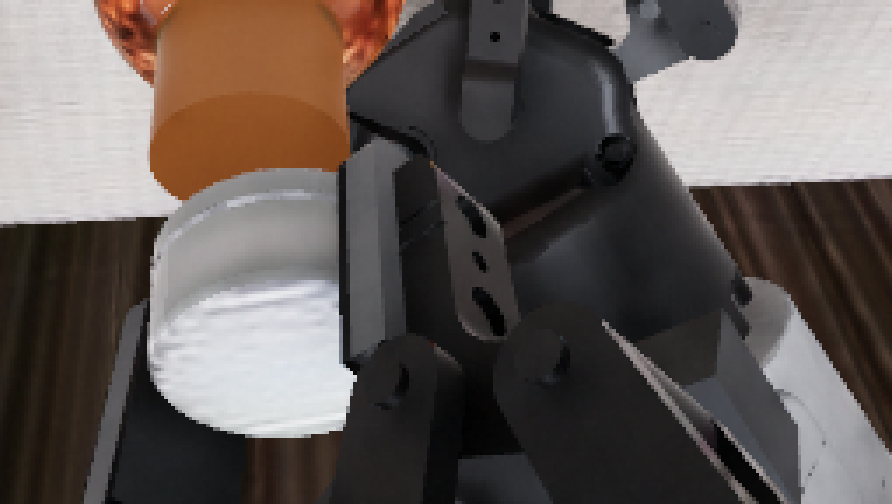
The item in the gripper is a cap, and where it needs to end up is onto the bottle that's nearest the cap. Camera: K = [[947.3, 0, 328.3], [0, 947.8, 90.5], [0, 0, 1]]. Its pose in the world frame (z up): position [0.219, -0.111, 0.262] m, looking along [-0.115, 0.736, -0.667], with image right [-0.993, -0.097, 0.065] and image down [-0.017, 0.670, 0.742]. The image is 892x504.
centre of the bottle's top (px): x=250, y=159
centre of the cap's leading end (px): x=286, y=259
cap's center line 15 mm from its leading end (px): x=290, y=341
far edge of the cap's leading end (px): x=287, y=336
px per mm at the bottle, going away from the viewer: 3.6
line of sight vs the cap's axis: 50.8 degrees
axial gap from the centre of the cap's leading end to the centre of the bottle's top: 20.0 mm
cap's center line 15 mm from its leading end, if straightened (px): x=290, y=348
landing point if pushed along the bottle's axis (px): x=282, y=157
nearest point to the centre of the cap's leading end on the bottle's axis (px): x=251, y=261

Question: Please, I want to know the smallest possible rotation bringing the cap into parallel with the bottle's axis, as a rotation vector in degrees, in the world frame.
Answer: [-7, 0, 0]

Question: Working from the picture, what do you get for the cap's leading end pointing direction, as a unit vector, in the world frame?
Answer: [-0.01, 0.12, -0.99]

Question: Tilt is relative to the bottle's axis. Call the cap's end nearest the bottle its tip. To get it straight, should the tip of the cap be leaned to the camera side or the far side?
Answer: Lean it 7.2° to the camera side.

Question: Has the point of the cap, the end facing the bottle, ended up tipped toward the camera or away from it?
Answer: Away from it

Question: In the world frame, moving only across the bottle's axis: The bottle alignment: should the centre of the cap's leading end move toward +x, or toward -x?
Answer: +x

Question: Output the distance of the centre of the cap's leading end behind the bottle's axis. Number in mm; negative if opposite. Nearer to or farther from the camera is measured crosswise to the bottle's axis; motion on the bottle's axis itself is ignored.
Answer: -0.2

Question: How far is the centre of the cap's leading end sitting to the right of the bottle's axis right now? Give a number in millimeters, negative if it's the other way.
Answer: +5.4

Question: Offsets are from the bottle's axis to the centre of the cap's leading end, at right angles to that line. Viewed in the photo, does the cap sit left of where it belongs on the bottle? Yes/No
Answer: No
